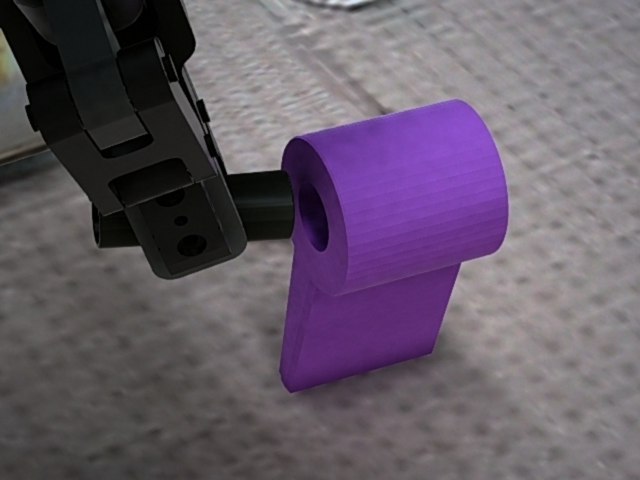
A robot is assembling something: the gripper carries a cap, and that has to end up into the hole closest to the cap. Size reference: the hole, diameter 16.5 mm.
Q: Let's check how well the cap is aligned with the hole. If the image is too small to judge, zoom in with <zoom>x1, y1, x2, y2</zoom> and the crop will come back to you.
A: <zoom>10, 0, 390, 380</zoom>
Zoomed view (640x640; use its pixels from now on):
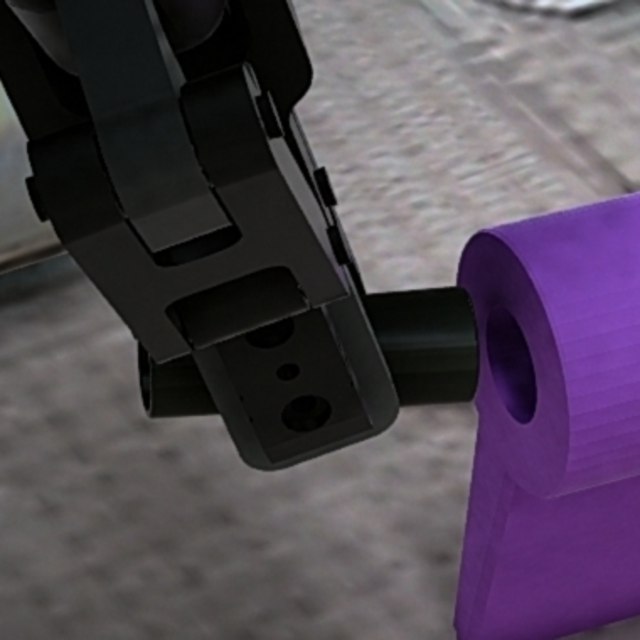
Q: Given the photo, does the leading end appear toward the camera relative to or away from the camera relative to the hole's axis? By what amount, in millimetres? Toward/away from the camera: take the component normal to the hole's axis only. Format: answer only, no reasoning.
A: Toward, 0.3 mm
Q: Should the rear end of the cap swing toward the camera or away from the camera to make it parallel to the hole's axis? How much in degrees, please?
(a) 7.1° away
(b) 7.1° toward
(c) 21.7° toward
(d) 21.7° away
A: b
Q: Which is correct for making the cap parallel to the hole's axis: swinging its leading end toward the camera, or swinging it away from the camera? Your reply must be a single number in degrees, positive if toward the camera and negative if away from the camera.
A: -7.1
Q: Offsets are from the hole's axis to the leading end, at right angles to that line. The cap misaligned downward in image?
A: No
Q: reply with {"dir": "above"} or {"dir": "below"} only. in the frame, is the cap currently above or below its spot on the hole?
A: {"dir": "above"}
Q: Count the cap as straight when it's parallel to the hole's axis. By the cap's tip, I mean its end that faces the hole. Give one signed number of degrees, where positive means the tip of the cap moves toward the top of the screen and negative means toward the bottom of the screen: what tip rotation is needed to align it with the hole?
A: 9.5
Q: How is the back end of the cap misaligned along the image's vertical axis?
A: Tilted up
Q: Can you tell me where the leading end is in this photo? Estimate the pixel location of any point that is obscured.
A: [467, 344]
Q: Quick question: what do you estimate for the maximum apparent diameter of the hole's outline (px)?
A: 122 px
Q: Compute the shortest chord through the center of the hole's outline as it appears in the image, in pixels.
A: 43 px
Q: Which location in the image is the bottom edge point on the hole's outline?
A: [525, 424]
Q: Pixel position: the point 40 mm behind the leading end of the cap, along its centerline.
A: [172, 366]
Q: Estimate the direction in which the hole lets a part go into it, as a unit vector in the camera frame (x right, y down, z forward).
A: [0.91, -0.23, 0.35]
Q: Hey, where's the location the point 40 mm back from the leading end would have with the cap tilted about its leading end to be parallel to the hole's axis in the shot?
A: [188, 414]
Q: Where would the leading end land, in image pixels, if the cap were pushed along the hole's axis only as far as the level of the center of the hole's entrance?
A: [504, 335]
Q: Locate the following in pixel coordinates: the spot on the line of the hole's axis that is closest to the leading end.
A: [473, 374]
